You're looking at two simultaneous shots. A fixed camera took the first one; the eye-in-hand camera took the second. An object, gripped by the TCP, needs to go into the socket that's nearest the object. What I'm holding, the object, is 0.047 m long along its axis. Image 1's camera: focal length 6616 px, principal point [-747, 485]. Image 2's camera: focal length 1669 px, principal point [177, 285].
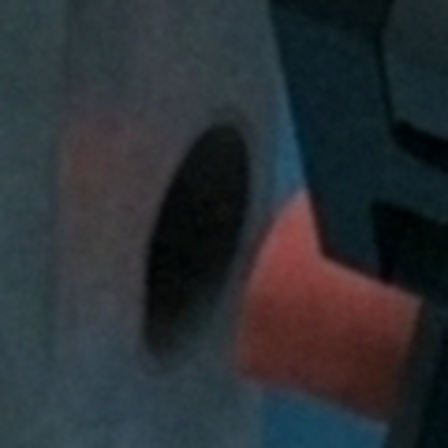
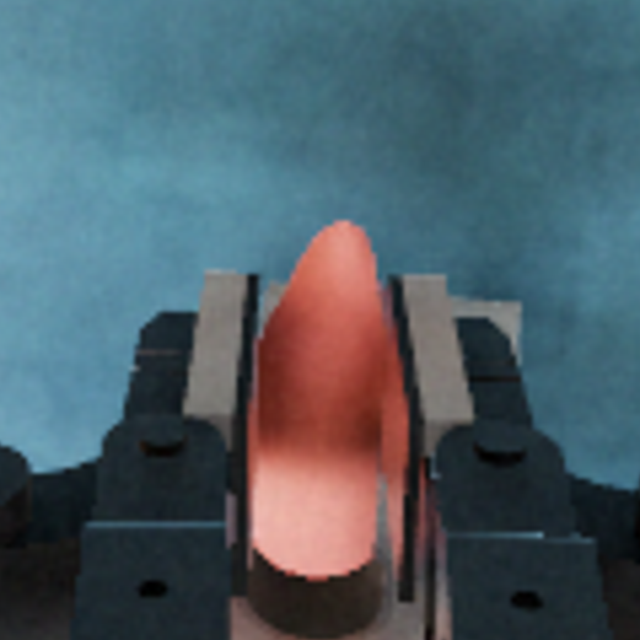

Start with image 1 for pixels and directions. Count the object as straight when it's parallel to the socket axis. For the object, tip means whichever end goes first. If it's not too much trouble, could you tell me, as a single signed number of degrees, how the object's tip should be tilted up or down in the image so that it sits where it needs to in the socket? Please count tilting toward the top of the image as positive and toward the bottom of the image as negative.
-3°
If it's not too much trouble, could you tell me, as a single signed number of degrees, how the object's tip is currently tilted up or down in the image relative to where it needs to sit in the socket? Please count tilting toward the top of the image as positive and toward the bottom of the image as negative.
+3°
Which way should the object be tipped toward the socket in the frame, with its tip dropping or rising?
dropping
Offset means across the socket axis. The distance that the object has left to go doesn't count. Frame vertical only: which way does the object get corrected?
Toward the top
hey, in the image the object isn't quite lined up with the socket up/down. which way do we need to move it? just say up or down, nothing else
up
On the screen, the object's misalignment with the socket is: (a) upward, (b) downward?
(b) downward
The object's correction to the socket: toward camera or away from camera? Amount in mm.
Toward camera, 1.4 mm.
